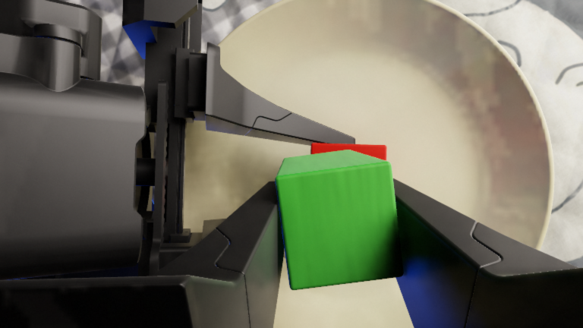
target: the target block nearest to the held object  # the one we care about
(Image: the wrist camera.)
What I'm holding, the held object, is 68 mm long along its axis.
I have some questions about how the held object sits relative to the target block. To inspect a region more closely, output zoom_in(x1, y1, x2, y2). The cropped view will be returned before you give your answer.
zoom_in(210, 90, 420, 300)
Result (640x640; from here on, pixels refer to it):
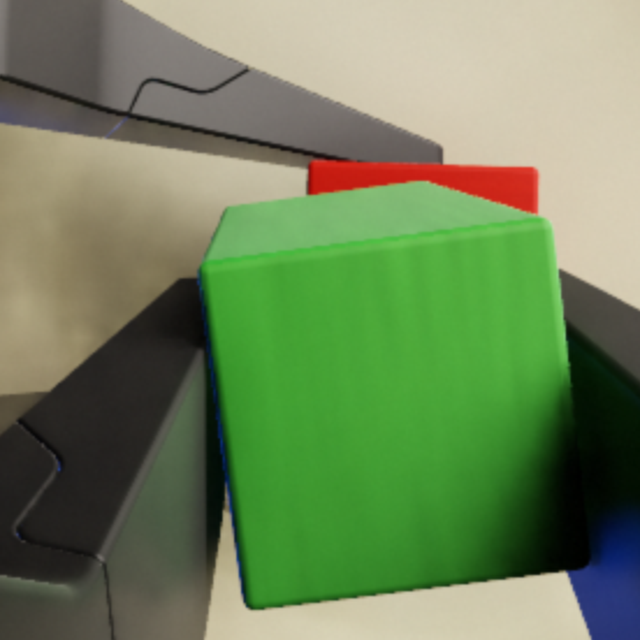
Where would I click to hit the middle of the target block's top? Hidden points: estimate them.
(418, 279)
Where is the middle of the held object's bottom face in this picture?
(338, 296)
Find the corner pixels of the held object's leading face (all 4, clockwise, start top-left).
(222, 206), (427, 179), (452, 384), (250, 410)
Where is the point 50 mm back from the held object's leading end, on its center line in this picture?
(374, 372)
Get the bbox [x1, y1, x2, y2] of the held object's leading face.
[222, 179, 452, 410]
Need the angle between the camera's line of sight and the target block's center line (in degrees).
3°
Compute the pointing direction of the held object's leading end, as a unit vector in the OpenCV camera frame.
[0.01, -0.08, 1.00]
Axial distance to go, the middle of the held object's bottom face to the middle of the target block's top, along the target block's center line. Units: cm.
Hard to tell from nearly end-on: roughly 0.00 to 1.10 cm. A side view would settle it.
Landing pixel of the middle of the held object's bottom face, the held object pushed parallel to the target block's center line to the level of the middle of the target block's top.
(339, 294)
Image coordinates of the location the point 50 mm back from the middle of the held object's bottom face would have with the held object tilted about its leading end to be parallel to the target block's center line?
(317, 327)
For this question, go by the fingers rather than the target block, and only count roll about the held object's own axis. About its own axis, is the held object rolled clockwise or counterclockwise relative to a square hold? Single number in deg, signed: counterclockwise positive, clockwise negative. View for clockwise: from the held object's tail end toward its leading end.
6
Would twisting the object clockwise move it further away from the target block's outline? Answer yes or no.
No
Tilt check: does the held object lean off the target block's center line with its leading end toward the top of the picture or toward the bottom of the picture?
Up
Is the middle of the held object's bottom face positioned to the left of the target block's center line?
Yes
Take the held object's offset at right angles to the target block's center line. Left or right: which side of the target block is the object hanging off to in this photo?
left
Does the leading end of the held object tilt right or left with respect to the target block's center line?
Left
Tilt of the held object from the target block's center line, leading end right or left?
Left
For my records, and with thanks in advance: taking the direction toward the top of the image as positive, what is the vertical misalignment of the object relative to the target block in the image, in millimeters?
-2.1 mm
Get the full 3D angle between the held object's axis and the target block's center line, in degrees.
8°
